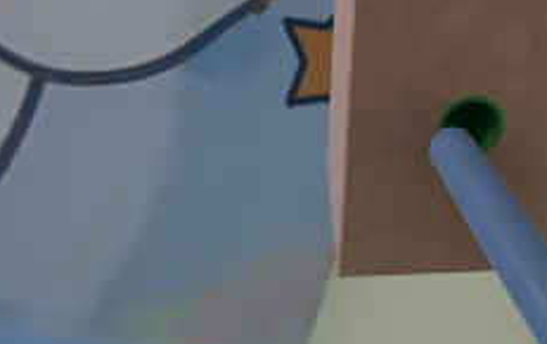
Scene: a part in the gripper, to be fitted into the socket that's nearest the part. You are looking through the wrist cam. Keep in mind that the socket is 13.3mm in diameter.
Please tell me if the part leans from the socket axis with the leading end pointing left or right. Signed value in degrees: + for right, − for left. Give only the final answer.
-11
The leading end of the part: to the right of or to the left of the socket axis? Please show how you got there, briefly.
Leading end at (446, 140), socket at (471, 126)
Gap along the axis ≈ 10.3 mm
Pushed straight in, it lands at (439, 118)
Its miss has a component of 28.1 px left
Scale that way ≈ 4.32 px/mm
Offset = 28.1 / 4.32 = 6.5 mm
=> Left
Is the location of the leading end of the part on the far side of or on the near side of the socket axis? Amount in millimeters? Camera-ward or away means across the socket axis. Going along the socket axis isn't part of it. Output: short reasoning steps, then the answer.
Leading end at (446, 140), socket at (471, 126)
Gap along the axis ≈ 10.3 mm
Pushed straight in, it lands at (439, 118)
Its miss has a component of 18.4 px to the near side
Scale that way ≈ 3.75 px/mm
Offset = 18.4 / 3.75 = 4.9 mm
=> Near side, 4.9 mm
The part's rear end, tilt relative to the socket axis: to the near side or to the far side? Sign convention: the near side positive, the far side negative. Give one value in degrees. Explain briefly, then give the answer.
If it were straight, the part would be seen about 31° from end-on
It's seen about 49° from end-on
Its rear end leans 49 - 31 = 18° to the far side, so its leading end points to the near side
=> -18
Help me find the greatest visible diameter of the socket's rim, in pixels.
57 px
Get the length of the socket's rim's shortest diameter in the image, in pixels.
49 px
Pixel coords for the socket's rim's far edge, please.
(479, 149)
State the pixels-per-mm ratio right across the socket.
4.3
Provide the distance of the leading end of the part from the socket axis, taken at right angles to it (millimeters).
8.2 mm
